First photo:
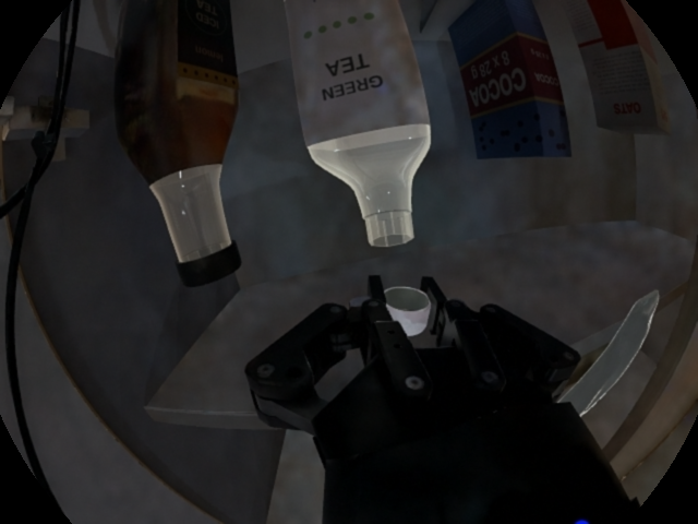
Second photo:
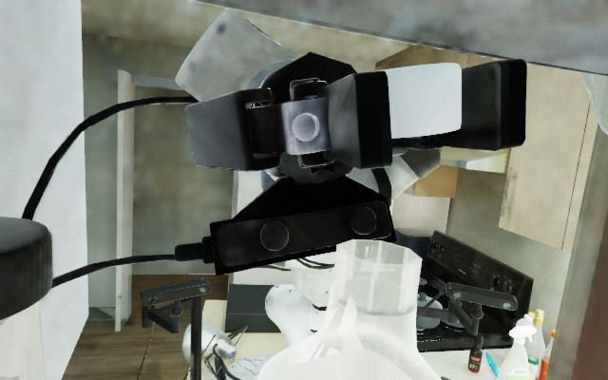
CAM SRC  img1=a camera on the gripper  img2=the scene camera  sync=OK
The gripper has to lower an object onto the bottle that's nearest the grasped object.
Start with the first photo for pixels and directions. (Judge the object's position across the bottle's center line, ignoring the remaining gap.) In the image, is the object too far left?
No
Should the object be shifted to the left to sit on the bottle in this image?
Yes
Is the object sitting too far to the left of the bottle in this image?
No
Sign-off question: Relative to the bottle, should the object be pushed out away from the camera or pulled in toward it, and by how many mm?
Out away from the camera, 1.1 mm
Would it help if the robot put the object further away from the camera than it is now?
Yes
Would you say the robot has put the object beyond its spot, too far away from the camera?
No
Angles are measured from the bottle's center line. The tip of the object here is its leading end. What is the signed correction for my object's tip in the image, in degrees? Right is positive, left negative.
-12°
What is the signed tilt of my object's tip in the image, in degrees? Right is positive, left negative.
12°
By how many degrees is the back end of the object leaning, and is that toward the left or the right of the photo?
12°, toward the left.
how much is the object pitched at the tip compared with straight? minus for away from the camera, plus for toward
+2°
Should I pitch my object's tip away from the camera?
Yes.
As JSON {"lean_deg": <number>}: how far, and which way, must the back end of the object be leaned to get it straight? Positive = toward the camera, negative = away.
{"lean_deg": 2}
